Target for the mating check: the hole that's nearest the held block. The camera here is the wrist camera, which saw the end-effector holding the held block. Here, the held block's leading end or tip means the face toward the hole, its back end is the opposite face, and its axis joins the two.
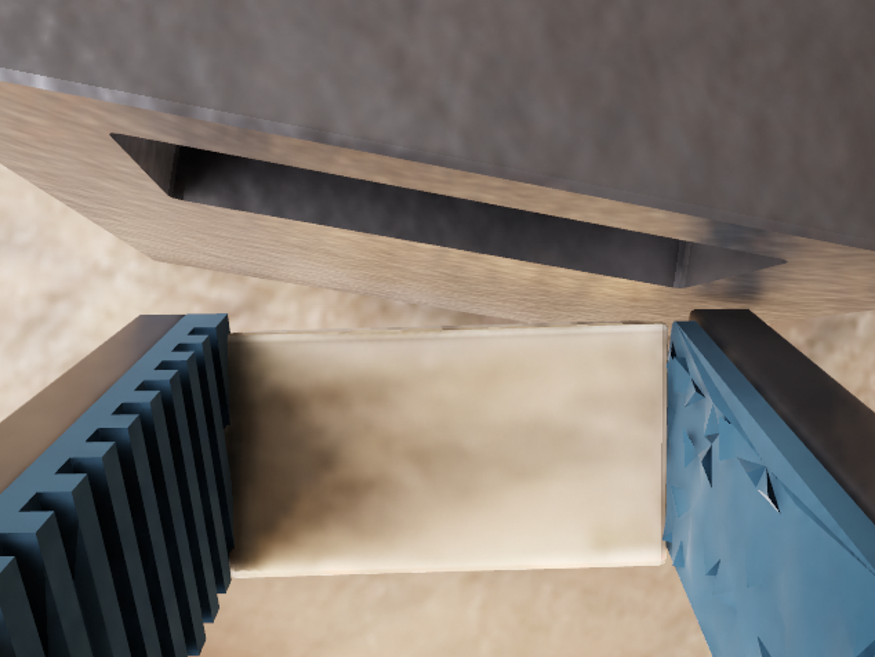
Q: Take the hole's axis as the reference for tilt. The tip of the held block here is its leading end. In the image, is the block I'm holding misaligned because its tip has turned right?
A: No

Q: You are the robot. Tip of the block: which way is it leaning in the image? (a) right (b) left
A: b

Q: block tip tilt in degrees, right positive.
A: -10

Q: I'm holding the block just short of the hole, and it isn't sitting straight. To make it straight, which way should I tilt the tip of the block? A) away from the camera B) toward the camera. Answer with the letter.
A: A

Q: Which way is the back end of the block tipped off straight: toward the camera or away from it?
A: The back end is tipped away from the camera.

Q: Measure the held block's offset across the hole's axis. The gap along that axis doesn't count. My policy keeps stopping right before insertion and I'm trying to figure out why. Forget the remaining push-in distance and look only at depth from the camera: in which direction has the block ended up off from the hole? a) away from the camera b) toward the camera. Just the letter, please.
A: a

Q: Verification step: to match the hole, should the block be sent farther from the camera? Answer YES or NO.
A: NO
